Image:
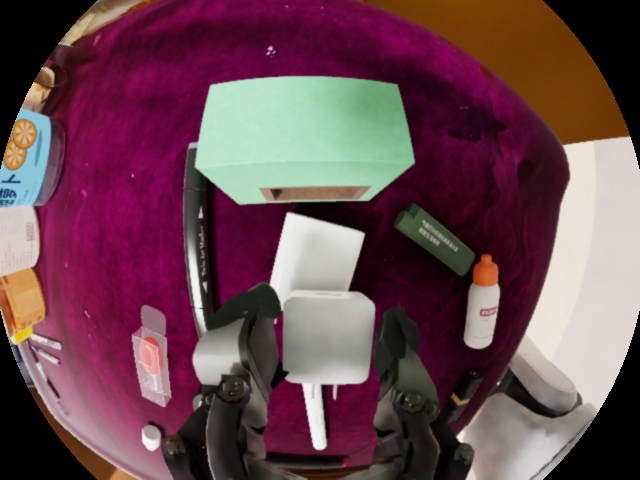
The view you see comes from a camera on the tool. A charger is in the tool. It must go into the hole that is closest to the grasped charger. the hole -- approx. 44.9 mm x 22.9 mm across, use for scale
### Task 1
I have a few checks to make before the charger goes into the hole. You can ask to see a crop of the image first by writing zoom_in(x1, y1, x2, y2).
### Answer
zoom_in(210, 170, 490, 450)
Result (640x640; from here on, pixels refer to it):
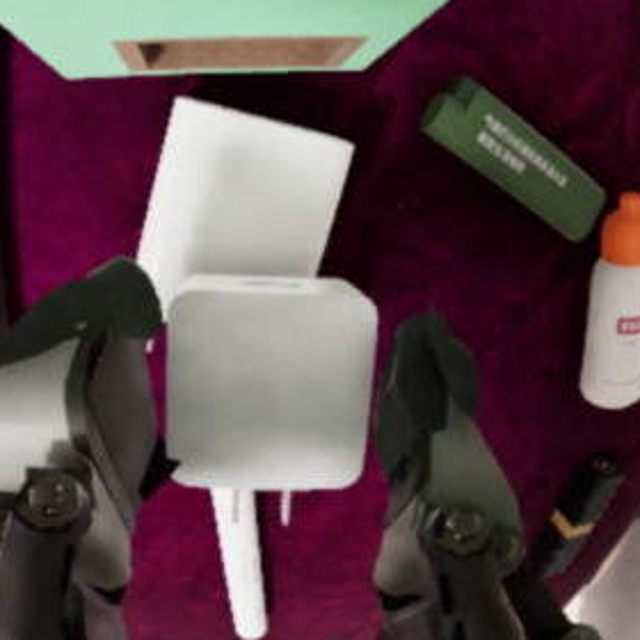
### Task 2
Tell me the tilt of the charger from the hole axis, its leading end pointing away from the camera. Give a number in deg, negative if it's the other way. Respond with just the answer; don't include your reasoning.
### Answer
0
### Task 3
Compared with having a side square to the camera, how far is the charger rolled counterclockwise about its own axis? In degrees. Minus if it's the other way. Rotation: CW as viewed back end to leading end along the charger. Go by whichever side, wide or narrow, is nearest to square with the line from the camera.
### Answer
-4
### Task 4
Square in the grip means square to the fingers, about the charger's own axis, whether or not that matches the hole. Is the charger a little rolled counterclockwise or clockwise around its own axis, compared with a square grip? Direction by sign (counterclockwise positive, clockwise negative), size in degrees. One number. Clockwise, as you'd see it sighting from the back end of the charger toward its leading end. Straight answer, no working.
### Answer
-2
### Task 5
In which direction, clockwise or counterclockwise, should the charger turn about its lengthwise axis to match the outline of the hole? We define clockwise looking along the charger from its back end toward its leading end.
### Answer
Clockwise
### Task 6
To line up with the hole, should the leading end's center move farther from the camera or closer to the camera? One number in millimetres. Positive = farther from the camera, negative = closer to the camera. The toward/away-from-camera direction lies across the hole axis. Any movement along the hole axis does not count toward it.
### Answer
+2
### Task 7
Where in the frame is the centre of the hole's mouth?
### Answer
[239, 54]
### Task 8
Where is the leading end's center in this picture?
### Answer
[272, 284]
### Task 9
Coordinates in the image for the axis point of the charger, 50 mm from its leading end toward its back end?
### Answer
[262, 477]
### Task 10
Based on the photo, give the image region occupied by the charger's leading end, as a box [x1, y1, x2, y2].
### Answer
[176, 273, 372, 294]
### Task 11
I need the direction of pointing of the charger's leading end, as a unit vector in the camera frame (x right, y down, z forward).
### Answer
[0.04, -1.00, 0.07]
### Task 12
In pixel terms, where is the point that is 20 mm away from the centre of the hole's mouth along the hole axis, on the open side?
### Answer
[242, 139]
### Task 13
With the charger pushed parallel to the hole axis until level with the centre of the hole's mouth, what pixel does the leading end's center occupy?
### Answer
[262, 51]
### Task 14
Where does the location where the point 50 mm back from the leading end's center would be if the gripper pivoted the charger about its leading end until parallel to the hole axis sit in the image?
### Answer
[278, 476]
